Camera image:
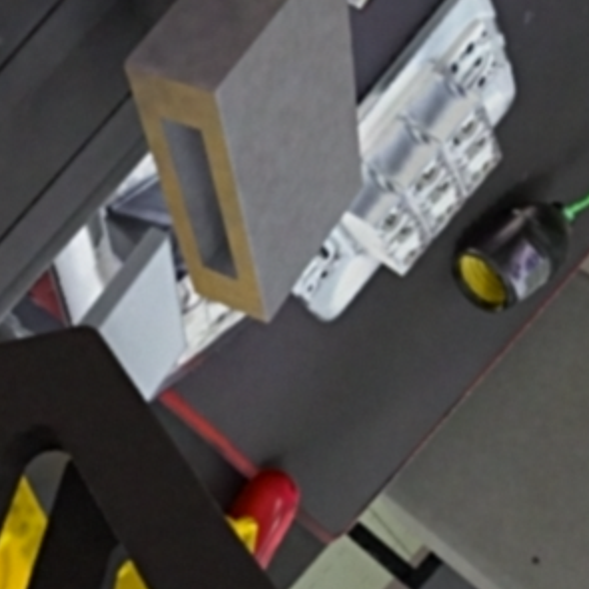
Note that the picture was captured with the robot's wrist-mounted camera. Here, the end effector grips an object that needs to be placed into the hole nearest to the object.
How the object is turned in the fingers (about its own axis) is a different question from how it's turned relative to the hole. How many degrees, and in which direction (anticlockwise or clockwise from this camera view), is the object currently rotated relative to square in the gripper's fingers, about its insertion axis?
6.6°, clockwise
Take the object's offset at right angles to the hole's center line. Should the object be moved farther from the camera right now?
Yes
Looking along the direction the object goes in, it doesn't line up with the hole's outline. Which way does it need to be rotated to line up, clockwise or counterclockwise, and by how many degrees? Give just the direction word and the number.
counterclockwise 7.6
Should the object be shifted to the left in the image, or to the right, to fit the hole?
It should be shifted to the left.
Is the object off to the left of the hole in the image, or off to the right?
It's off to the right.
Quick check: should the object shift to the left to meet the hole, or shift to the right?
It should shift to the left.
